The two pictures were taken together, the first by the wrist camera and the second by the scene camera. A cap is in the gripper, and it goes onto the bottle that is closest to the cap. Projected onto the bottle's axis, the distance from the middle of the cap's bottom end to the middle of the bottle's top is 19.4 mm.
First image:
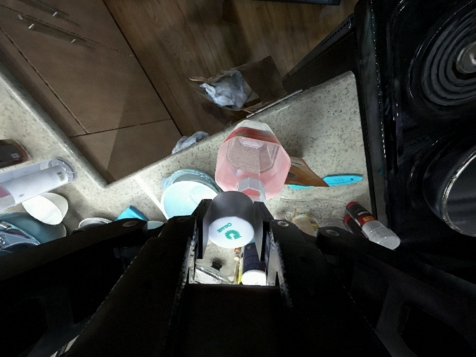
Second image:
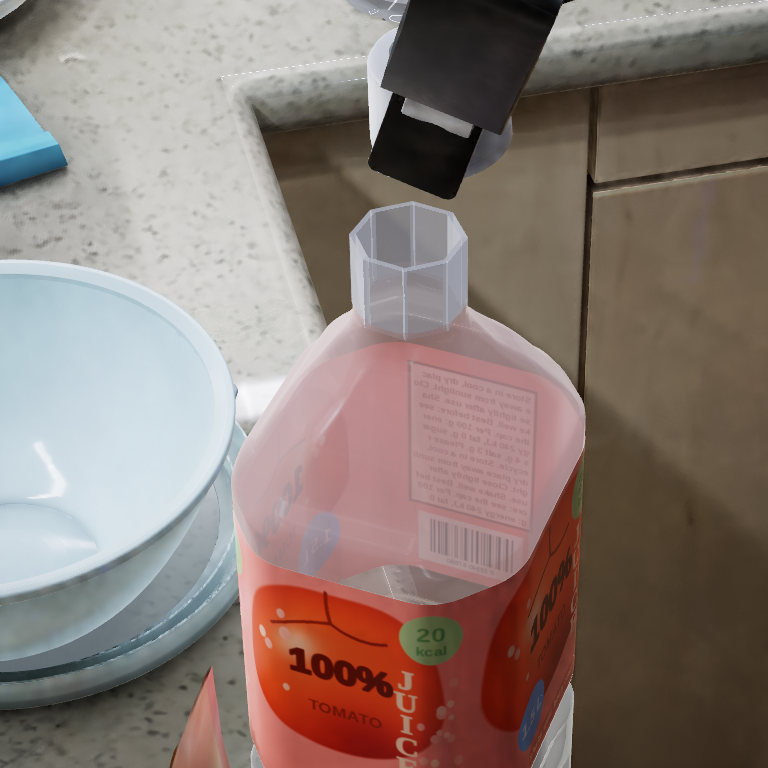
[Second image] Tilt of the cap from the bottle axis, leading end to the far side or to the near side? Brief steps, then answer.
Leading end at x=441, y=136
10 mm back along its center line: x=437, y=102
If it were straight, that would be at x=441, y=100
The difference has a component of 1.9 px to the near side
At about 2.44 px/mm, that's 1.9 / 2.44 = 0.8 mm
Its back end leans asin(0.8 / 10) = 5° that way, so its leading end points to the far side
So: far side

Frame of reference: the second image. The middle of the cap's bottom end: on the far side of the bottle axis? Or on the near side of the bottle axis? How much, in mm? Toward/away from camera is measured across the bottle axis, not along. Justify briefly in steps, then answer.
The second image: leading end at x=441, y=136, bottle at x=408, y=235
The first image: leading end at x=232, y=208, bottle at x=249, y=200
Let g be the gap along the axis, d the offset away from the second image's camera, and s the offset to the right in the second image
s ≈ 7.9 mm
In the second image it looks 22.6 mm out along the axis: 0.8 g + 0.6 d - 0.01 s = 22.6
In the first image it looks -13.0 mm across the axis (right is positive): -0.98 d - 0.19 s = -13.0
Solving: g = 19.5 mm, d = 11.7 mm
So: 11.7 mm to the far side
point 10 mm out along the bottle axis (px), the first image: x=249, y=207
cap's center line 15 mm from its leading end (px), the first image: x=231, y=223
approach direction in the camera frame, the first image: [0.09, -0.44, 0.90]
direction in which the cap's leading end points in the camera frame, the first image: [0.00, -0.50, 0.87]
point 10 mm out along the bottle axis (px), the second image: x=408, y=200
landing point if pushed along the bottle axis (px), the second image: x=442, y=205
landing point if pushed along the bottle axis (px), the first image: x=234, y=194

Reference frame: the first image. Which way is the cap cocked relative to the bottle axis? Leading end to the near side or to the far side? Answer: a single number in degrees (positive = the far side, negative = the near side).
-4

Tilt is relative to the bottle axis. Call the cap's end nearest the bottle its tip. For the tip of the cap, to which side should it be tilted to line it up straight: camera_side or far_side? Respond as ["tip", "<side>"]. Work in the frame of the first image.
["tip", "far_side"]
